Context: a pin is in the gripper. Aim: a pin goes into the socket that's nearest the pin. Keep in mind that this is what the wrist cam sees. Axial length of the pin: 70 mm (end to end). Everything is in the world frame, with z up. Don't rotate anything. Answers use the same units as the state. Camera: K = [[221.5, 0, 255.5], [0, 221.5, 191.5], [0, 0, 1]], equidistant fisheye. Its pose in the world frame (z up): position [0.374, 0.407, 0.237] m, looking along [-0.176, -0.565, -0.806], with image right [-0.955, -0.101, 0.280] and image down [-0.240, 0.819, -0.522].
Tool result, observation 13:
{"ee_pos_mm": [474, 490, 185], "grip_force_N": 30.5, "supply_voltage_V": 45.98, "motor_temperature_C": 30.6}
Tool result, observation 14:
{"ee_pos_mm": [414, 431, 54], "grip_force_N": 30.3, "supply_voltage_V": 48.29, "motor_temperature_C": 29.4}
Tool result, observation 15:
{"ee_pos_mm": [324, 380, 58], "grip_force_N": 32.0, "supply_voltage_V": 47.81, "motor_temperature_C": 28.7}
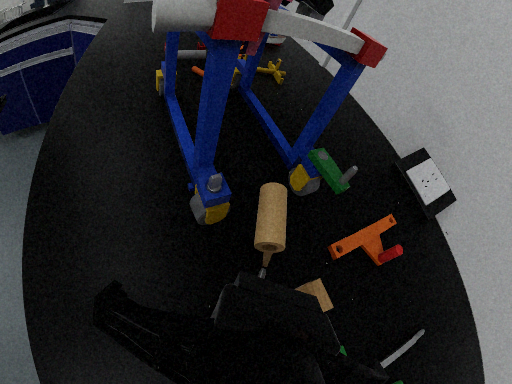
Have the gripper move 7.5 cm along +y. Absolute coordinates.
[324, 455, 58]
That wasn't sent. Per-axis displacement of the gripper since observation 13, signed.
[-150, -110, -127]
